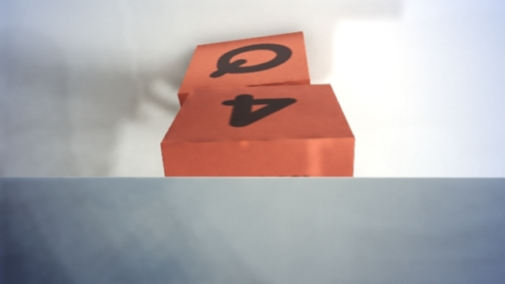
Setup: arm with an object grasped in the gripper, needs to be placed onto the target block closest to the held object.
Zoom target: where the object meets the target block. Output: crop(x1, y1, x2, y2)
crop(80, 0, 360, 280)
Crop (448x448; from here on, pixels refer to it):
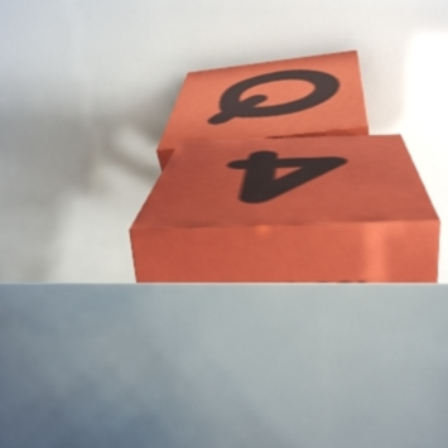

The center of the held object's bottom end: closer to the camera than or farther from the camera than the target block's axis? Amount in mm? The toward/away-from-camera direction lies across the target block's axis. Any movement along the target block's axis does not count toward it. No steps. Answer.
closer, 2.5 mm

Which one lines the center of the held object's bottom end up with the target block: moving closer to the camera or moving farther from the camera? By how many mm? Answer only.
farther, 2.5 mm

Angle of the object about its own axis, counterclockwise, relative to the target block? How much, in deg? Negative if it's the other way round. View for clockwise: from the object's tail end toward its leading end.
-6.1

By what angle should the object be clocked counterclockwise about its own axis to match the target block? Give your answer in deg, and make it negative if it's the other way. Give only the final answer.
6.1

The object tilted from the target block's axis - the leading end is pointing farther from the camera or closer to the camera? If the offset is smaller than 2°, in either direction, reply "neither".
farther

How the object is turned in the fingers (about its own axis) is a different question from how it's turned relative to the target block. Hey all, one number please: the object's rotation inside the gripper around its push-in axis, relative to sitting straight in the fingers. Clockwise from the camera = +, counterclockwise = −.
-1.6°

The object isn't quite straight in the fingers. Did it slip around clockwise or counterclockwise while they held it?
It slipped around counterclockwise, 1.6 degrees.
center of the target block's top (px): (276, 226)
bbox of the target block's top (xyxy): [153, 123, 385, 313]
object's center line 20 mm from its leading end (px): (291, 278)
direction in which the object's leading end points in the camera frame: [0.04, -0.39, 0.92]
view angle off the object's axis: 24.2°
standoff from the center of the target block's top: 8.4 mm
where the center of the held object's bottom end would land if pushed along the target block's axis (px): (293, 219)
